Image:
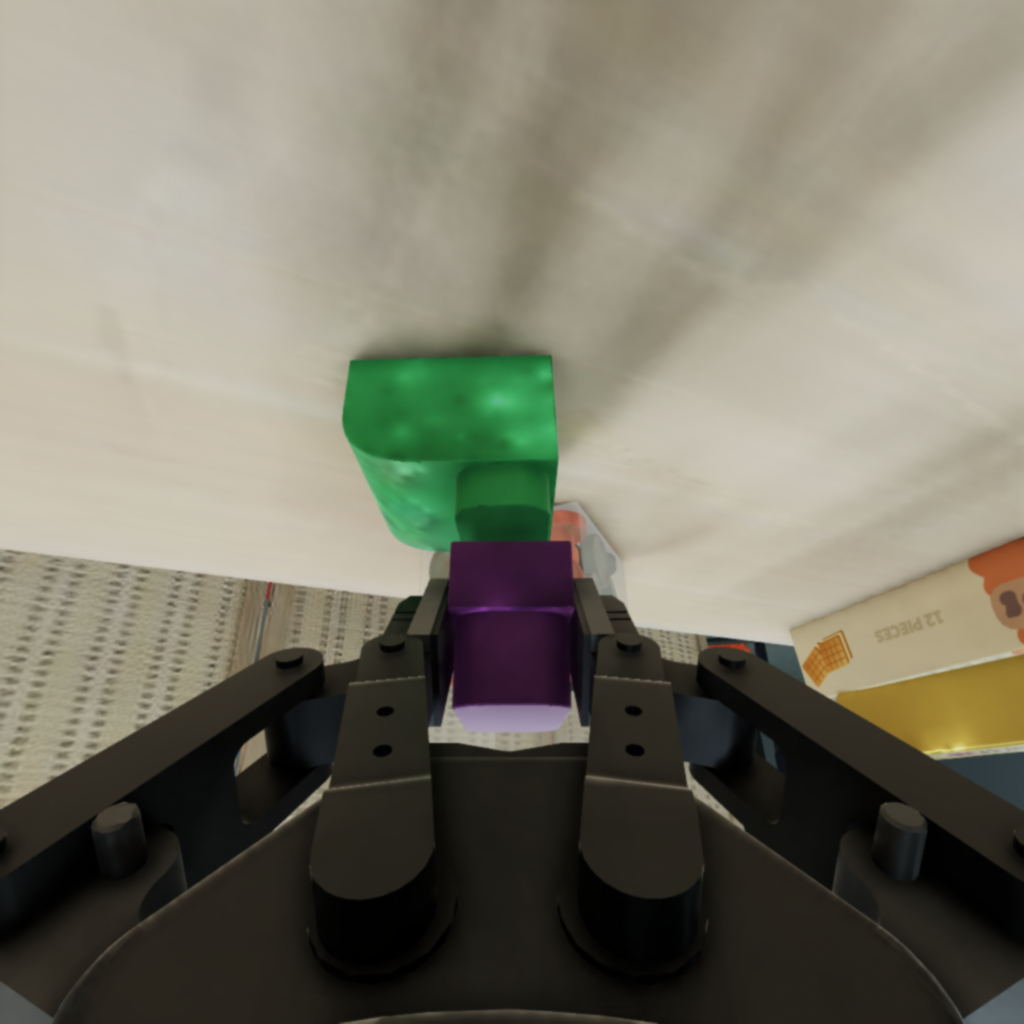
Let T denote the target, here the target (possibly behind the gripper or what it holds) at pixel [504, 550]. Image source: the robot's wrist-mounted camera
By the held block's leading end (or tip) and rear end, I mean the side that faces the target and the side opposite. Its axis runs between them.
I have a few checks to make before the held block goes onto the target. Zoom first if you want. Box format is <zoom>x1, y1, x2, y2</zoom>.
<zoom>380, 430, 750, 800</zoom>
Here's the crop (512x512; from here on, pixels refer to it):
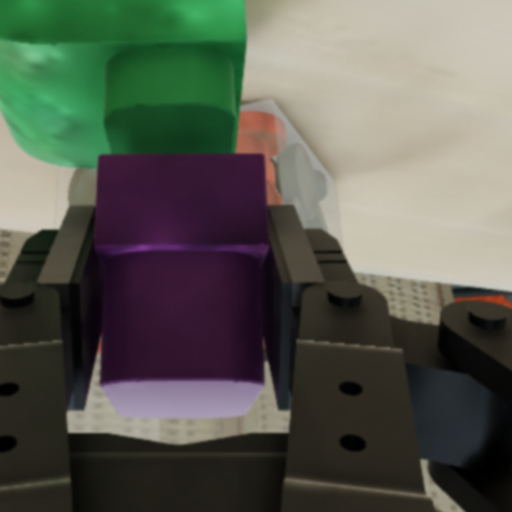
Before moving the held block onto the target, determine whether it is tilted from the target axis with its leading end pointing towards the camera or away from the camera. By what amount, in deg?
1° towards
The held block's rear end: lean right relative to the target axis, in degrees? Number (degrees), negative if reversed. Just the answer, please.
-1
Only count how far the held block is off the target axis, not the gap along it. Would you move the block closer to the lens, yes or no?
No
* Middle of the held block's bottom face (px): (181, 211)
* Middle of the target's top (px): (172, 166)
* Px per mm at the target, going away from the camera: 1.8
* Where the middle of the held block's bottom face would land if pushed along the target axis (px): (180, 160)
